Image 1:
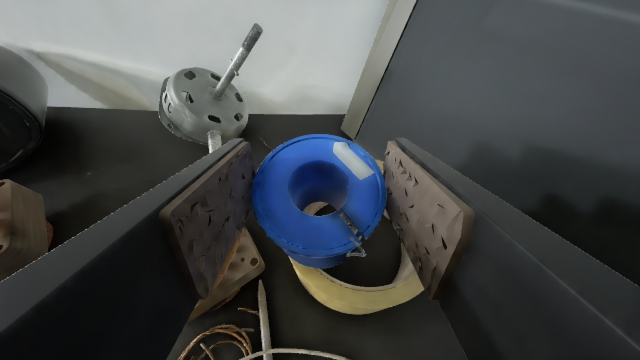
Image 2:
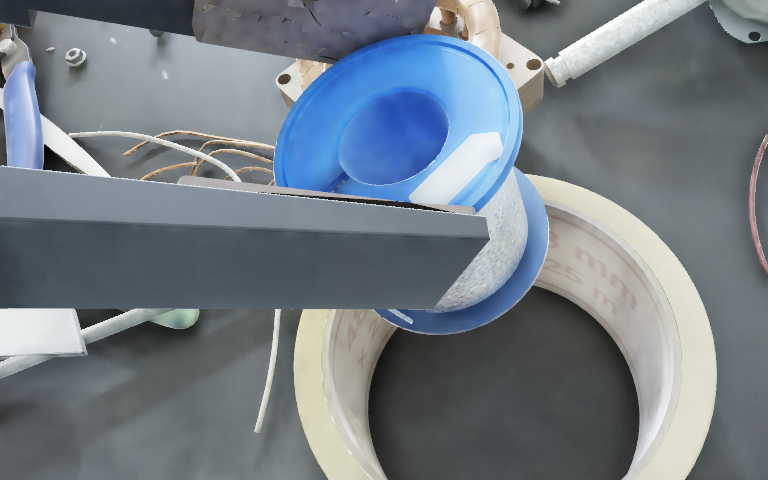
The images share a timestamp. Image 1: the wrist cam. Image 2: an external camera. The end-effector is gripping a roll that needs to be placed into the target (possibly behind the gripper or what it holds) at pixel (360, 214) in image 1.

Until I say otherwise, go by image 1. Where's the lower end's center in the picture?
[319, 220]
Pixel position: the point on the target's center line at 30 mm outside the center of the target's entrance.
[369, 187]
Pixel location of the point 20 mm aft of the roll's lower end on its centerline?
[319, 208]
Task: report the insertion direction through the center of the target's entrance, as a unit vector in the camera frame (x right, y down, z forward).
[0.01, 0.58, 0.81]
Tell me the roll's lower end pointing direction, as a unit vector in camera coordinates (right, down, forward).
[0.01, 0.47, 0.88]
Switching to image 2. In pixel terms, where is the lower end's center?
[446, 239]
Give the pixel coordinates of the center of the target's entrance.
[492, 341]
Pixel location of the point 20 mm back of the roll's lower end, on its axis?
[424, 197]
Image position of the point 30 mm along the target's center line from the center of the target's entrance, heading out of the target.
[485, 287]
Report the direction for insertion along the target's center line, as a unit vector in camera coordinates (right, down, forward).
[0.18, 0.49, 0.85]
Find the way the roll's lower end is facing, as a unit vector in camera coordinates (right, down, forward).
[0.32, 0.46, 0.83]
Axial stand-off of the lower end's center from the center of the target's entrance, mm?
8.1 mm
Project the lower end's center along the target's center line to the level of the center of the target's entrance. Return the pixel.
[449, 255]
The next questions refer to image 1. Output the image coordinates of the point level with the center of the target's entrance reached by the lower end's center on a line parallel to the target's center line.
[320, 226]
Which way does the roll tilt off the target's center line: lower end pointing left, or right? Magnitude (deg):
2 degrees left
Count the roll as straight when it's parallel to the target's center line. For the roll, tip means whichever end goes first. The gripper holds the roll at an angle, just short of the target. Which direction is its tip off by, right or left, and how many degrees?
Left, 2 degrees
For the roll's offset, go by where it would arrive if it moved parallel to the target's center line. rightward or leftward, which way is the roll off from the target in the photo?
leftward
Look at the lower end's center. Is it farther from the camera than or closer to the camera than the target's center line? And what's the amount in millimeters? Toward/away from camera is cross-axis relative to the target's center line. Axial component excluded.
12.2 mm closer
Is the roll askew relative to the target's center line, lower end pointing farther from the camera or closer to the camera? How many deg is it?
8 degrees farther
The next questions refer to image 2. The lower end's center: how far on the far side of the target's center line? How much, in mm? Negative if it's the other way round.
24.9
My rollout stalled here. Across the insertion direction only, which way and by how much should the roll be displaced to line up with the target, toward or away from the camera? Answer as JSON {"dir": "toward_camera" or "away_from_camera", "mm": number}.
{"dir": "toward_camera", "mm": 24.9}
